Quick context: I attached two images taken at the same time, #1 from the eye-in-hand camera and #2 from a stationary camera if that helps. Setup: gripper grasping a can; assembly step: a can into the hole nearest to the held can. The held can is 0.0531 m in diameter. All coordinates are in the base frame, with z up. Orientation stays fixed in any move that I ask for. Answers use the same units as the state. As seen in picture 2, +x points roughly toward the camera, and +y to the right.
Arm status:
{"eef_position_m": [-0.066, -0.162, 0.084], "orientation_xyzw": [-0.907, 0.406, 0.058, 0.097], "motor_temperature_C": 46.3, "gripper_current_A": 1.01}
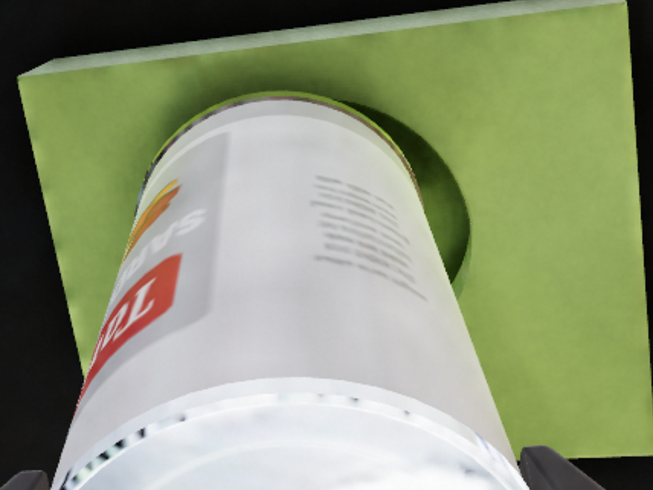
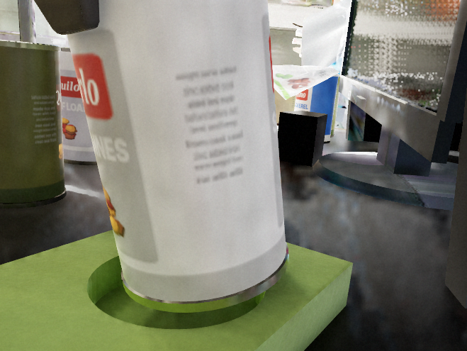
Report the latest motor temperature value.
46.3 C
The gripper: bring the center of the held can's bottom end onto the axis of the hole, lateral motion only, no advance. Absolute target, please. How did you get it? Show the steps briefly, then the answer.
Now at [-0.066, -0.162, 0.084]
Move by [0.002, -0.009, 0.000]
x: -0.066 + 0.002 = -0.064
y: -0.162 - 0.009 = -0.171
z: 0.084 + 0.000 = 0.084
So: [-0.064, -0.171, 0.084]
